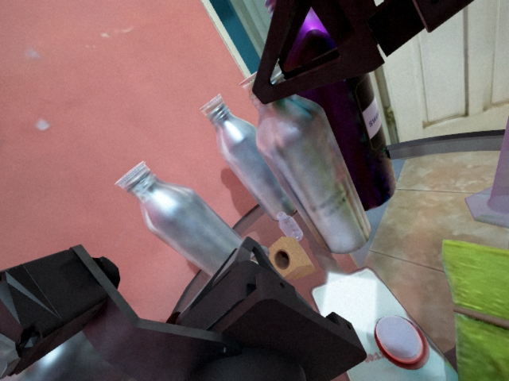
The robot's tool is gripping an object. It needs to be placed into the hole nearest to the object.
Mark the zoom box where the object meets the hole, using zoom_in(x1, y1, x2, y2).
zoom_in(210, 210, 310, 310)
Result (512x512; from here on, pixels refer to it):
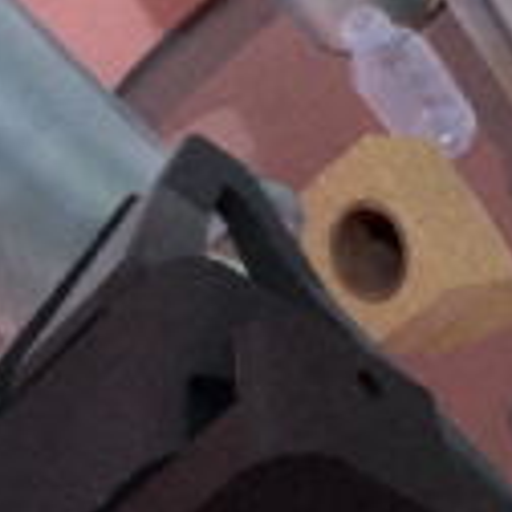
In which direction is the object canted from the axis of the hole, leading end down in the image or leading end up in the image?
down
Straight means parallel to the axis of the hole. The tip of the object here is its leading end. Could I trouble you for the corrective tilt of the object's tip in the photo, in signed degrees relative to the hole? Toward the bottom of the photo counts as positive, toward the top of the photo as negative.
-14°
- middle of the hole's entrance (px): [367, 250]
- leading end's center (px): [271, 227]
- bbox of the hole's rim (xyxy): [335, 207, 402, 294]
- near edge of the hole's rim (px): [401, 247]
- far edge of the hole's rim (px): [335, 253]
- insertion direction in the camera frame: [0.69, 0.19, 0.70]
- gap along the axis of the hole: 35.4 mm
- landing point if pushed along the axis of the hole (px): [372, 219]
